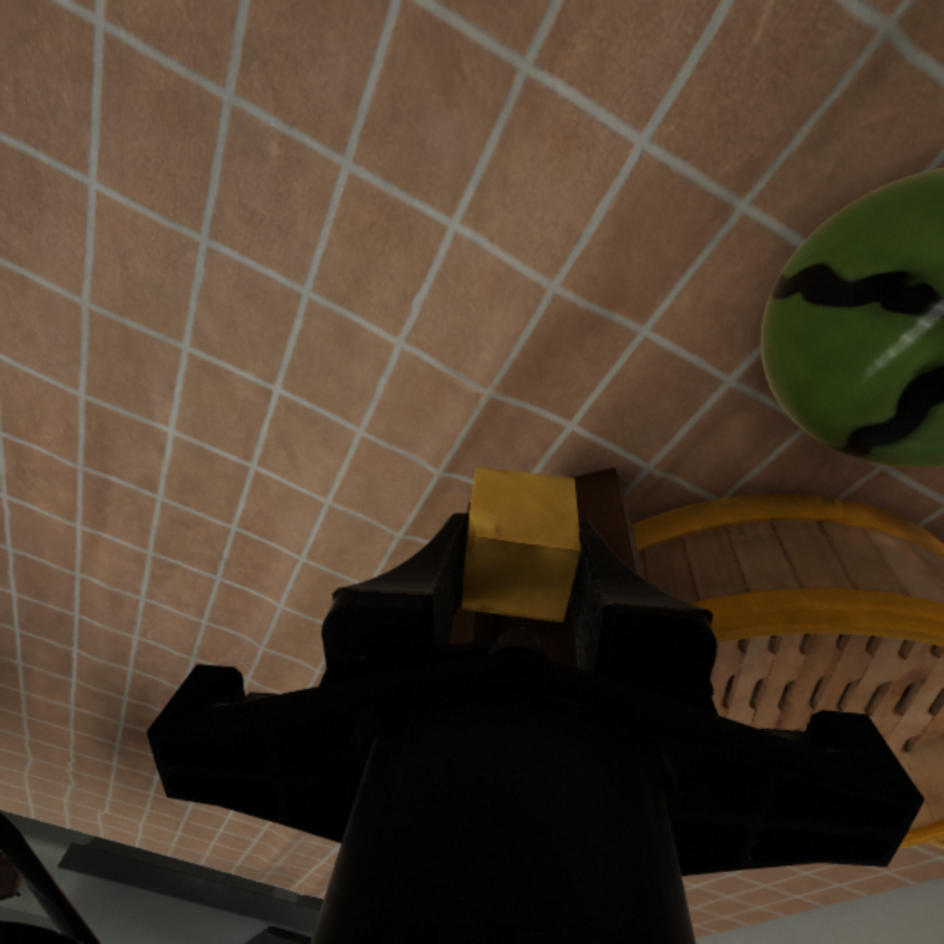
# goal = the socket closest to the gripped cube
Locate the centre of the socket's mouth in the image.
(522, 593)
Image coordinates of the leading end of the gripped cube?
(514, 577)
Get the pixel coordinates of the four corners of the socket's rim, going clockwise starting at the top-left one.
(480, 565), (568, 547), (574, 628), (472, 644)
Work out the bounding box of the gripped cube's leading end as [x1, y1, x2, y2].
[461, 538, 563, 623]
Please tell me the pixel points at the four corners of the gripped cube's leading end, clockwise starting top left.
(471, 538), (559, 547), (563, 623), (461, 611)
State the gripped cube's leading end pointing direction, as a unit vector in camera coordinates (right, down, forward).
[-0.07, 0.79, 0.61]
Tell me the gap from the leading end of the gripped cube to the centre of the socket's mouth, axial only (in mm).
9 mm
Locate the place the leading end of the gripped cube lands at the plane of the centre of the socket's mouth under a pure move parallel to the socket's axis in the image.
(522, 594)
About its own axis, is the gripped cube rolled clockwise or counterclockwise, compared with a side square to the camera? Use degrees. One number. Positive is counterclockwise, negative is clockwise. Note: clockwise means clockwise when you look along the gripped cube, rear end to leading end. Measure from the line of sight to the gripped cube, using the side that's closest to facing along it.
5.5
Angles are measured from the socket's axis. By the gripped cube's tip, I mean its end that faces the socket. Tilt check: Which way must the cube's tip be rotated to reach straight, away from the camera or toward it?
The tip must be rotated 10.0° toward the camera.
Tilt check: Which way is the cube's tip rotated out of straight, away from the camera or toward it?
The tip is rotated 10.0° away from the camera.
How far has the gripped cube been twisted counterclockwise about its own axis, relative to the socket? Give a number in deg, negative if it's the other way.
-0.1
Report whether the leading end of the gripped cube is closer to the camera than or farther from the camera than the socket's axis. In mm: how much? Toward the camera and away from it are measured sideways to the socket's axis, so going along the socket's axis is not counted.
0 mm
